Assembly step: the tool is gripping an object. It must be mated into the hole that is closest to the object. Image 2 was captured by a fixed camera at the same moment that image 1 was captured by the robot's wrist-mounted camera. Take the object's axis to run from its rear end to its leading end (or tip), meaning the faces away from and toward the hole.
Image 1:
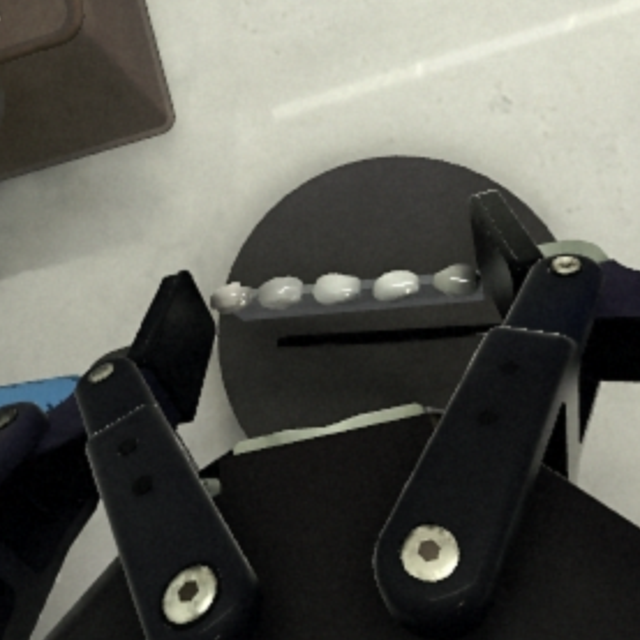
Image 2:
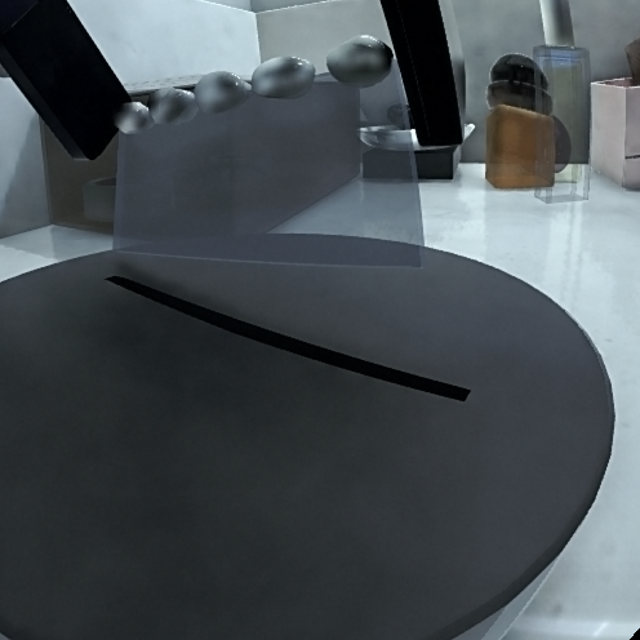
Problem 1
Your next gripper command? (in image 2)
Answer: Tilt the object's rear end 11° to the near side, pivoting on its leading end. Shift the object 1.6 mm right and 14.6 mm to the near side. Then push it straight in.
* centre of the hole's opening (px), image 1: (394, 336)
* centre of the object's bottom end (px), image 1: (357, 307)
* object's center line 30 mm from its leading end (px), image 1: (334, 289)
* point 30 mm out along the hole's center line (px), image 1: (395, 339)
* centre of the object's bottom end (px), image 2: (229, 262)
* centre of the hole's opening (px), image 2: (239, 327)
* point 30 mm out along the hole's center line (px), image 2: (232, 143)
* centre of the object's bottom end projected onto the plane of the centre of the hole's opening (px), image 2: (230, 294)
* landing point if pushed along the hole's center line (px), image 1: (358, 308)
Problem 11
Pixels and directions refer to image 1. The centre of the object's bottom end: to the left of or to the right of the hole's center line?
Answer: left
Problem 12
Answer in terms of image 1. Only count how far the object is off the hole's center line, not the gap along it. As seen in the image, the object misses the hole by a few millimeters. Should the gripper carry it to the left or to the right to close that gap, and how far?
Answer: To the right, 11.6 mm
